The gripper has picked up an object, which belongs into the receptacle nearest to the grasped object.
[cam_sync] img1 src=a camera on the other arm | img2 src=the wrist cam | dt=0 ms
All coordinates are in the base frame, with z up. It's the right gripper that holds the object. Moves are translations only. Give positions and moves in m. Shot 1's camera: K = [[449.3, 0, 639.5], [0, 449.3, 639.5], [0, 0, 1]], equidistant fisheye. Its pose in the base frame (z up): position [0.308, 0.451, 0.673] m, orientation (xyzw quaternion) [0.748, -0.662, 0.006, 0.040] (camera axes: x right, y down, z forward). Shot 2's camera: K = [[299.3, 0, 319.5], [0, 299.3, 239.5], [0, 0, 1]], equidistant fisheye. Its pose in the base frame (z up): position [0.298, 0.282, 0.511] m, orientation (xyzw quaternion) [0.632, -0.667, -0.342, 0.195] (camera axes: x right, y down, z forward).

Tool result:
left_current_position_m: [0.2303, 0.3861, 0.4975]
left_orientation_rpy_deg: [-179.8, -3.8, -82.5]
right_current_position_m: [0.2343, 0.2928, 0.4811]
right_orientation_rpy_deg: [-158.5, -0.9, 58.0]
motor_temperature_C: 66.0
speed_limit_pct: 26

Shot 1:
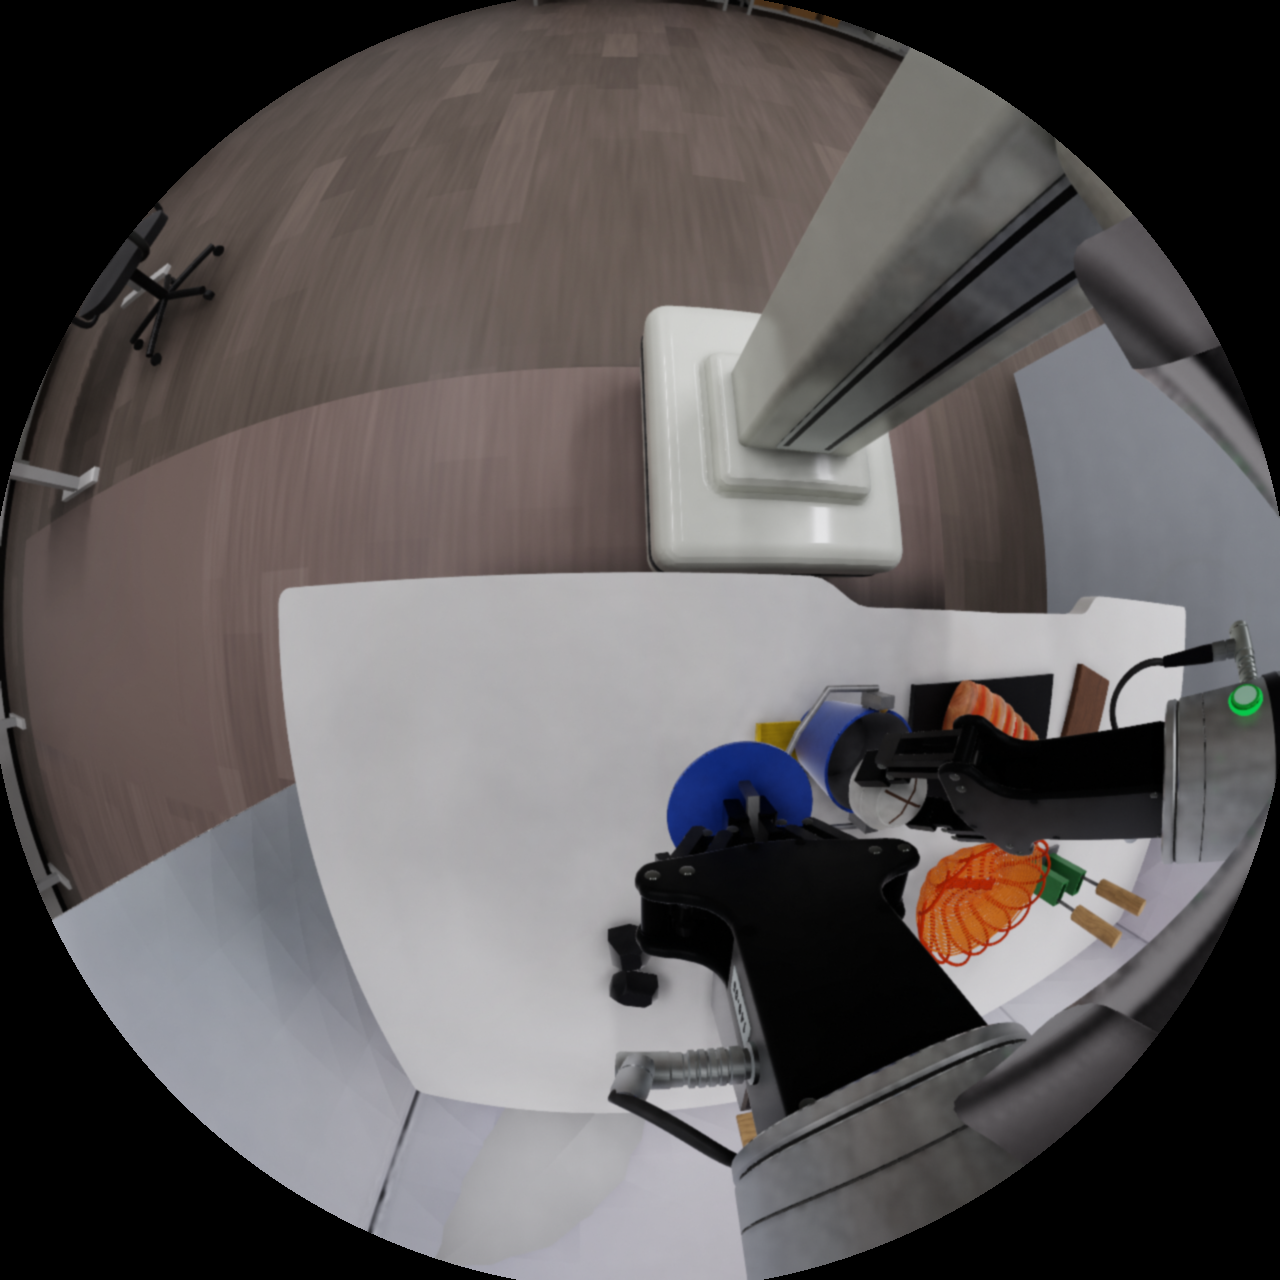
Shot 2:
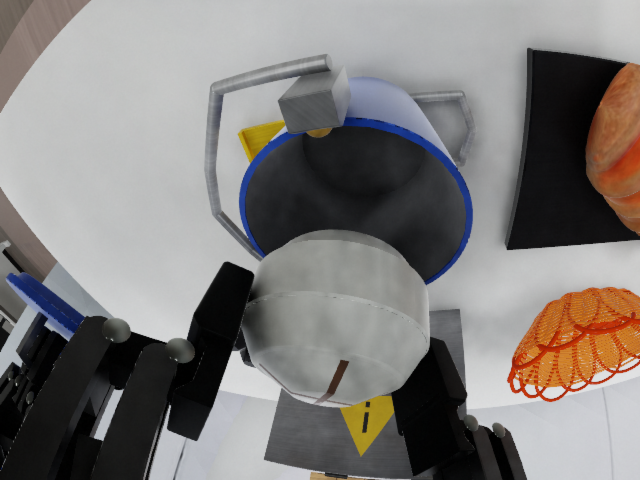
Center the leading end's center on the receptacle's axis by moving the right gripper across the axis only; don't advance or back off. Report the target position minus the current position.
[0.0075, -0.0021, 0.0000]
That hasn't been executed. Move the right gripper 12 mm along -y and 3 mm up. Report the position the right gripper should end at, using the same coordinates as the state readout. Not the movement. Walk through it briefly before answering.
Now at [0.2343, 0.2928, 0.4811]
Move by [0.0000, -0.0120, 0.0030]
x: 0.2343 + 0.0000 = 0.2343
y: 0.2928 - 0.0120 = 0.2808
z: 0.4811 + 0.0030 = 0.4841
Answer: [0.2343, 0.2808, 0.4841]
